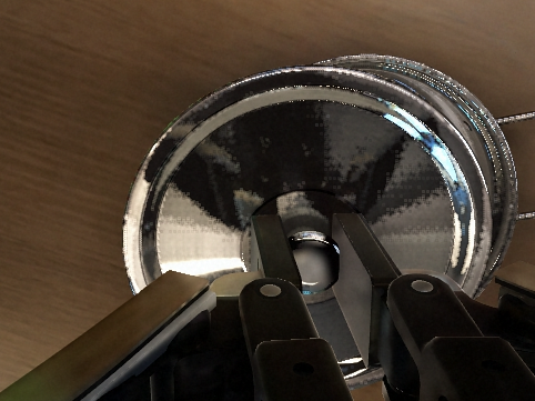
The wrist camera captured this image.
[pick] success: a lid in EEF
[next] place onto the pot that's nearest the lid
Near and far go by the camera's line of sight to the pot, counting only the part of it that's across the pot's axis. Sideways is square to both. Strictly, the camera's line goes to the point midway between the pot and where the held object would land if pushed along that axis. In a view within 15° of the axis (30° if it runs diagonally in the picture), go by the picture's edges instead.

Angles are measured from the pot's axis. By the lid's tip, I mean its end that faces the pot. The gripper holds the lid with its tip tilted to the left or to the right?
The tip is tilted to the right.
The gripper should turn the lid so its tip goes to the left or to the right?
So the tip goes to the left.
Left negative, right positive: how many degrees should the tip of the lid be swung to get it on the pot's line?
-4°
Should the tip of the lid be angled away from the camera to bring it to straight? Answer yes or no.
yes
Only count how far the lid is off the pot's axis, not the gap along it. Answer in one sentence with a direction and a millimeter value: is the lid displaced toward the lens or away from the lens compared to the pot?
It is displaced 13 mm toward the lens.
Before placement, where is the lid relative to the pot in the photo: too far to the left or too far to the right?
It's too far to the left.
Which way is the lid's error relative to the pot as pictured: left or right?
Left
